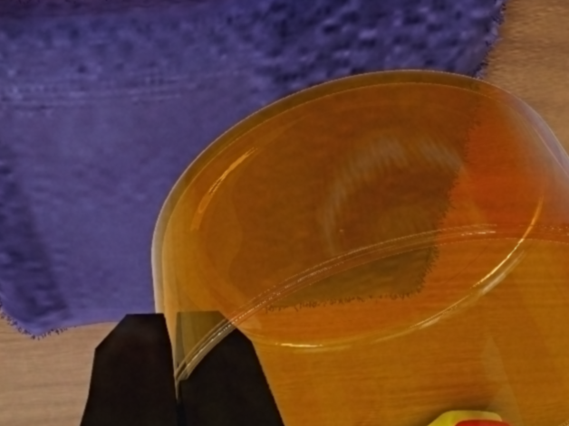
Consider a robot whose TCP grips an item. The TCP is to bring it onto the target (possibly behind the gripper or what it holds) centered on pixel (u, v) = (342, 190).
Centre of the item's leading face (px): (353, 228)
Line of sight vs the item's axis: 51.2°
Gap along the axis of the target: 8.6 mm
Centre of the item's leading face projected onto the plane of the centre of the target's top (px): (343, 195)
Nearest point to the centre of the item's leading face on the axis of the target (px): (352, 223)
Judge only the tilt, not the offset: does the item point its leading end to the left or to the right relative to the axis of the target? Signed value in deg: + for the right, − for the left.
-1.6
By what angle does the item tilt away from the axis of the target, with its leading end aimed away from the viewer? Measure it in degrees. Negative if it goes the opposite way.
4.6
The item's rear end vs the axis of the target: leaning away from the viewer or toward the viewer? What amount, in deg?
Toward, 4.6°
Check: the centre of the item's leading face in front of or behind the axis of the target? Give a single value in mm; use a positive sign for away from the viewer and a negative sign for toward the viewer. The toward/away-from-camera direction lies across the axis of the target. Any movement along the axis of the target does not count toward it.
1.6
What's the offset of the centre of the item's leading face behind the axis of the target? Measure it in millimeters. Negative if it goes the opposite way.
1.6
